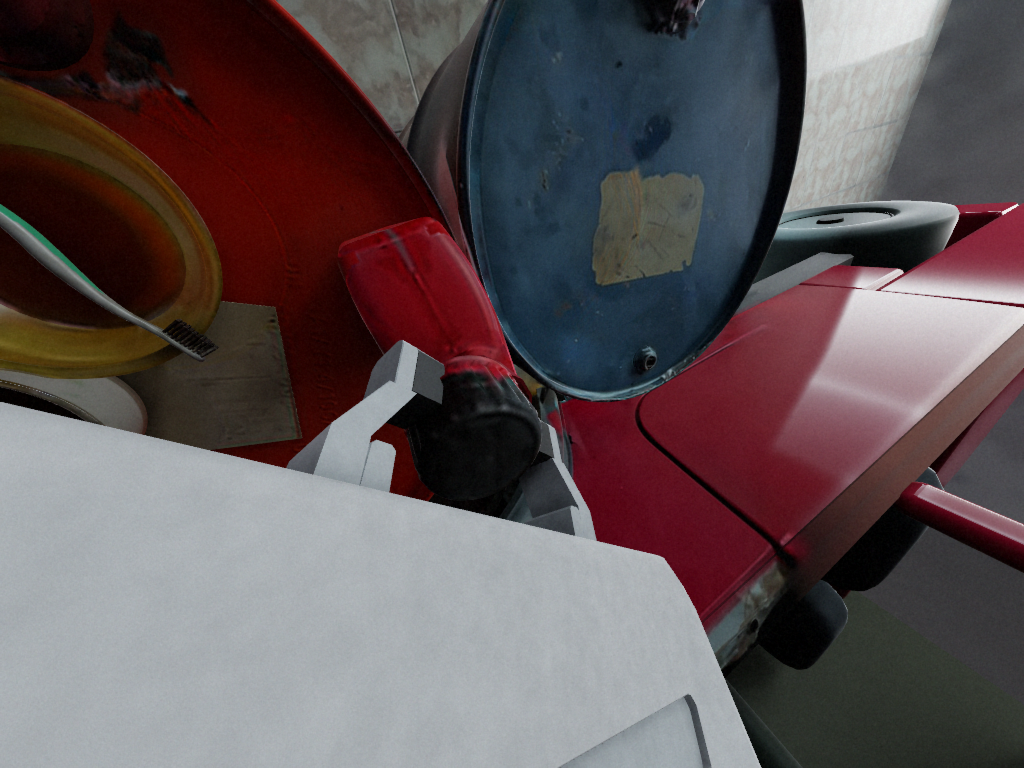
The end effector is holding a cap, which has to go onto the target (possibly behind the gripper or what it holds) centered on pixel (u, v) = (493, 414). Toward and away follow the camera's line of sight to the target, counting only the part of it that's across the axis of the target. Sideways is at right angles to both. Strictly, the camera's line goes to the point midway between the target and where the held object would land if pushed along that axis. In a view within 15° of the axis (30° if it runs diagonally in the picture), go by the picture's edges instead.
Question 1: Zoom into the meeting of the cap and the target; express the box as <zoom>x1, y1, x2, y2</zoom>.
<zoom>280, 230, 610, 560</zoom>
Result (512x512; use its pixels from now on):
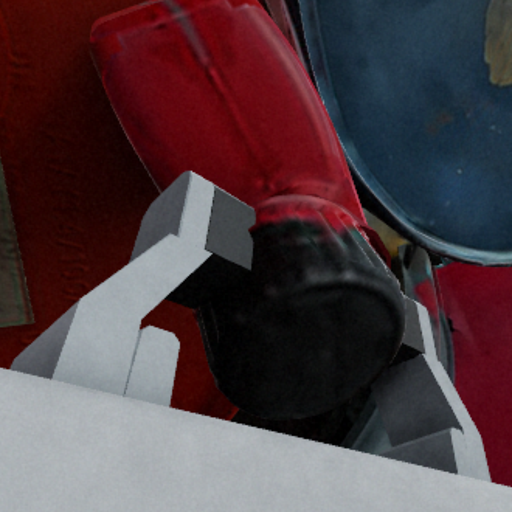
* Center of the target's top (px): (331, 286)
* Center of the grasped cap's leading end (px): (284, 278)
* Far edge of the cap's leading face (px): (327, 327)
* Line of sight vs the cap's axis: 37.3°
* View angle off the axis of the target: 38.0°
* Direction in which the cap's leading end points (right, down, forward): [-0.39, -0.48, 0.79]
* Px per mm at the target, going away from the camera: 2.9
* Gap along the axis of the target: 4.6 mm
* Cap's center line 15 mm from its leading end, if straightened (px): (307, 309)
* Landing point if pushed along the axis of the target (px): (278, 270)

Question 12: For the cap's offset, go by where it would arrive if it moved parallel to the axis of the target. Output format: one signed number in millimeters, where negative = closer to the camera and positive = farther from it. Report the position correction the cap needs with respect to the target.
14.7

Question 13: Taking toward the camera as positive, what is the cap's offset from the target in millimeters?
14.7 mm

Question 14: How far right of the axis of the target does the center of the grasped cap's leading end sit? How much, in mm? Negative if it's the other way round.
-7.9

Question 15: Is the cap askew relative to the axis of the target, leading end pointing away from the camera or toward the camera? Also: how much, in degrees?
2.7° toward
